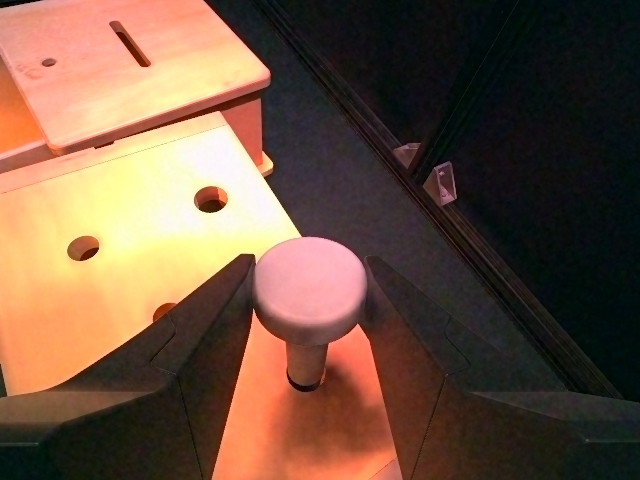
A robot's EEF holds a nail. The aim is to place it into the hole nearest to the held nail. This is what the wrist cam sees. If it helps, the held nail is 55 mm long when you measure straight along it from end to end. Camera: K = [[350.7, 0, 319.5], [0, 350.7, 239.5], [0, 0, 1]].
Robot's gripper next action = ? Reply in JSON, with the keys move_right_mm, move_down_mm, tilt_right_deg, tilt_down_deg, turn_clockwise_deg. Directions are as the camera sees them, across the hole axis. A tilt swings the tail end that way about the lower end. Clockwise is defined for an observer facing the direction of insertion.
{"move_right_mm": 0.8, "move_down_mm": -0.2, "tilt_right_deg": 4, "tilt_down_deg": 17, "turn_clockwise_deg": 0}
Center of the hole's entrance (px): x=306, y=370
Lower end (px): x=305, y=368
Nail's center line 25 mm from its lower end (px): x=307, y=332
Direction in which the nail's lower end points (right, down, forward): [-0.05, 0.73, 0.69]
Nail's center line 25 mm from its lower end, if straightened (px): x=313, y=355
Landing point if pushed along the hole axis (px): x=304, y=371
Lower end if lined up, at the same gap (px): x=307, y=367
